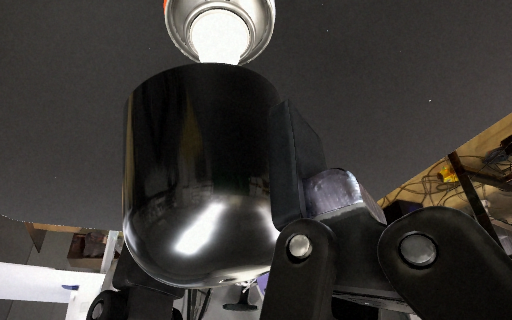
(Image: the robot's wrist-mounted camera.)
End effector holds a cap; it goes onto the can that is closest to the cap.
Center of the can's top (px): x=219, y=57
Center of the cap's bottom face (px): x=206, y=121
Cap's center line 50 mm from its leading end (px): x=226, y=271
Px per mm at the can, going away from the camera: 1.9
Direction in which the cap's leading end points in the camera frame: [-0.18, -0.86, 0.48]
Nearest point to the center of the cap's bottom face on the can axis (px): x=216, y=130
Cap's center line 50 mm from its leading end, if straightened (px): x=197, y=270
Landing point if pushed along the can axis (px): x=210, y=47
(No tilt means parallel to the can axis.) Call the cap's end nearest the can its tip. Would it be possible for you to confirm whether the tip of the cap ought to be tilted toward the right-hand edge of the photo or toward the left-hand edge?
It ought to be tilted toward the right-hand edge.
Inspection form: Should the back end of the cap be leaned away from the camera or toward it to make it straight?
The back end should be leaned 4° toward the camera.
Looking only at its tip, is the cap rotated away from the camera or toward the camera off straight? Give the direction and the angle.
Toward the camera, 4°
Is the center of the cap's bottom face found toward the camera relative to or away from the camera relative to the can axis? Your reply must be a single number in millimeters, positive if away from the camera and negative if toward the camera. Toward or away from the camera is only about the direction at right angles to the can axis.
-4.6
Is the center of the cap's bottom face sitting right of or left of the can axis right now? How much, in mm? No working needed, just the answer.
Left, 3.8 mm
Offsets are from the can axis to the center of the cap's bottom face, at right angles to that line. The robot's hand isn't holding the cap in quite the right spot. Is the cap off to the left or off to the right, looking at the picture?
It's off to the left.
